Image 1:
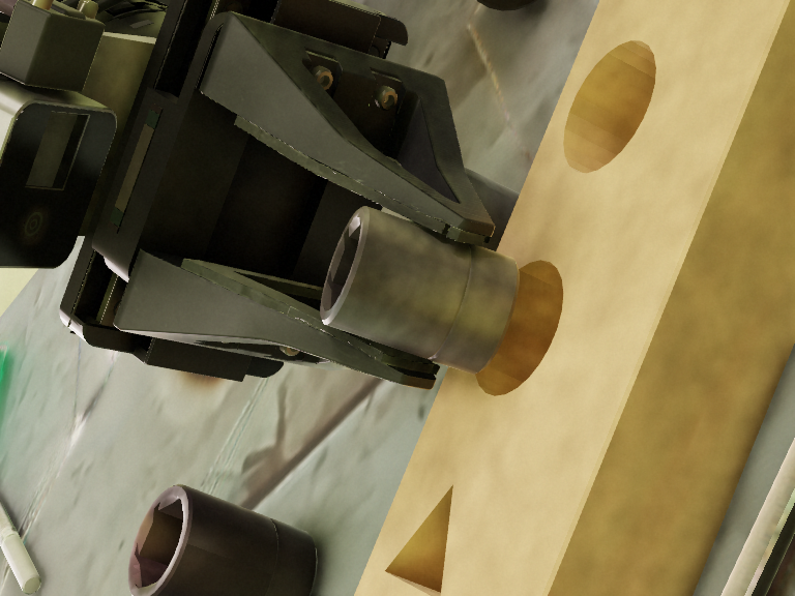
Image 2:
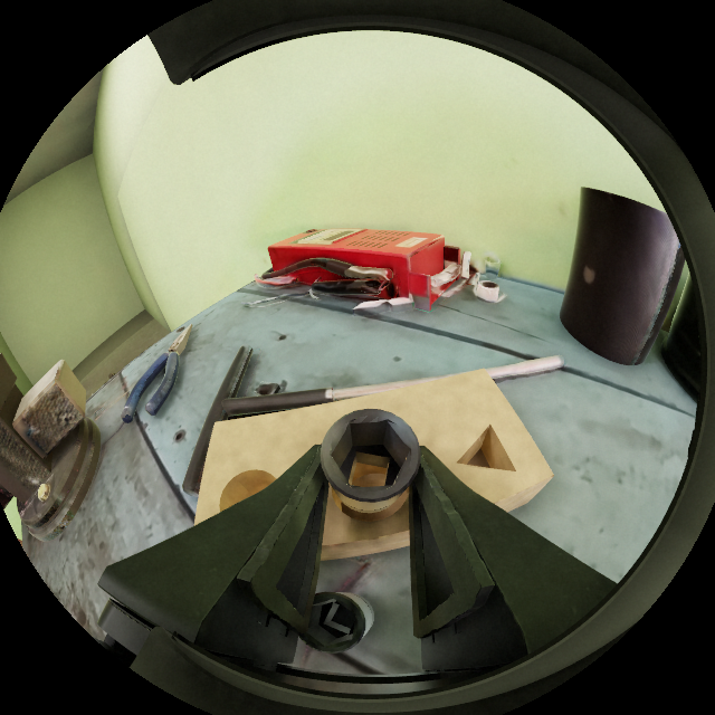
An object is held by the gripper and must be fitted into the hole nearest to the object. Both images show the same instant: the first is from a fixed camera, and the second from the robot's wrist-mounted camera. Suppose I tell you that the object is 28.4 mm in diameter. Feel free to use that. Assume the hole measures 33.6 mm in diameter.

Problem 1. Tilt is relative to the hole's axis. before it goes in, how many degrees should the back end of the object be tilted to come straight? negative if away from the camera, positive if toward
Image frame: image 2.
-14.1°
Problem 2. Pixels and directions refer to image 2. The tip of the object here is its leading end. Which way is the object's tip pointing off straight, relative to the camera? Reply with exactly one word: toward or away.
away
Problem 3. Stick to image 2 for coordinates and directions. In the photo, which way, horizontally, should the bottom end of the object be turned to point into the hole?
Right
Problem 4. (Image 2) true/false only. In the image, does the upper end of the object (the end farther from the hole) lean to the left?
false
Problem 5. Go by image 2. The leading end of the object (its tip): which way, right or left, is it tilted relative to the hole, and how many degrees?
Left, 3.7°
